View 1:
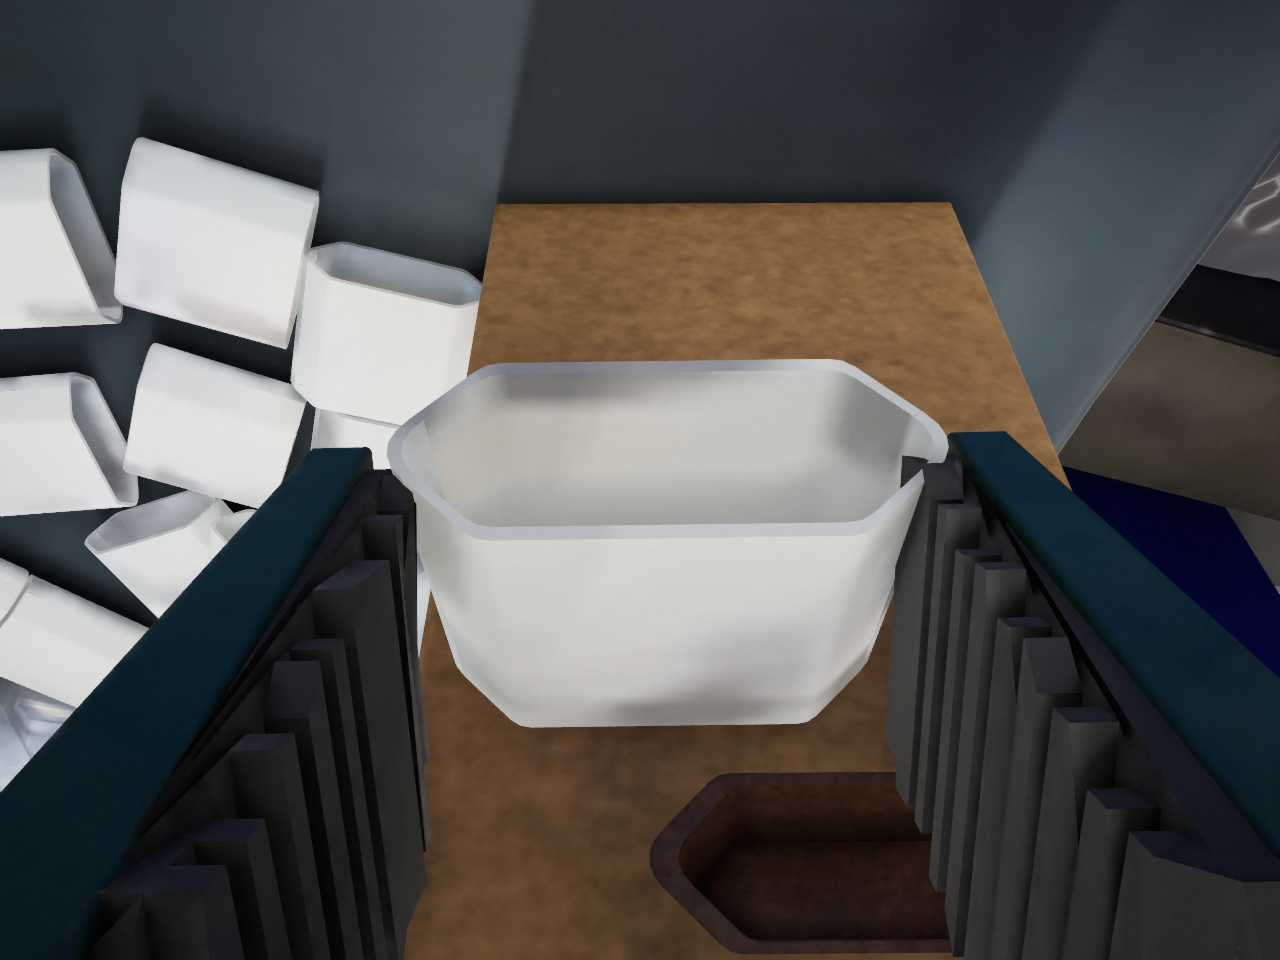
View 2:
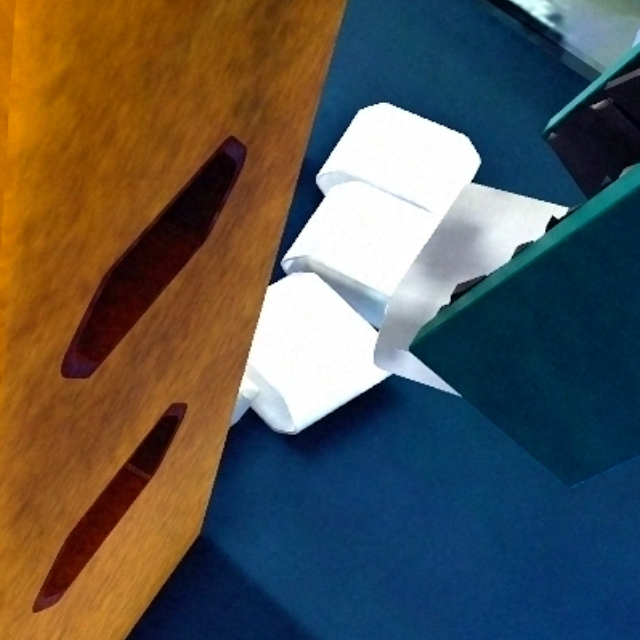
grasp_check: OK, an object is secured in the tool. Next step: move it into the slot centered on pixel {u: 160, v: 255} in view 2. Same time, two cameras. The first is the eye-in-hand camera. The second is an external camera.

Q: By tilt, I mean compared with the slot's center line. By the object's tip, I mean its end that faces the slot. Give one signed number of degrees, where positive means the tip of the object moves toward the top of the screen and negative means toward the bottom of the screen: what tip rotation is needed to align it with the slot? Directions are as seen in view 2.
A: 9.9

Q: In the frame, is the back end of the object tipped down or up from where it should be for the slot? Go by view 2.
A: up

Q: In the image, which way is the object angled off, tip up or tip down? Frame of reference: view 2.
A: Tip down

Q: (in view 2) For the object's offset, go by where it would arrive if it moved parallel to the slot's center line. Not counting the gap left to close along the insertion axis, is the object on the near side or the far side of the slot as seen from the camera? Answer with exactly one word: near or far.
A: far

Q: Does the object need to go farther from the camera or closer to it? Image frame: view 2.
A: Closer to the camera, by 17 mm.

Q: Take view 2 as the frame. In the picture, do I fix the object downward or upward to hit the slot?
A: Fix it downward in the picture.

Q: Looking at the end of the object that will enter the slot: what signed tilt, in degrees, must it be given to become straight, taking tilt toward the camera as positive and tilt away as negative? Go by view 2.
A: 10.5°

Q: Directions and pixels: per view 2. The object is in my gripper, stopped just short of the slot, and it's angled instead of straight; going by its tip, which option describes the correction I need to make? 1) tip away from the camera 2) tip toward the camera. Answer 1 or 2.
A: 2

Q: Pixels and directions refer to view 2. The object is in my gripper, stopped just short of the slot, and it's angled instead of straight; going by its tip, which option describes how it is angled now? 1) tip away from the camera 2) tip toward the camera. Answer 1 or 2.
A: 1
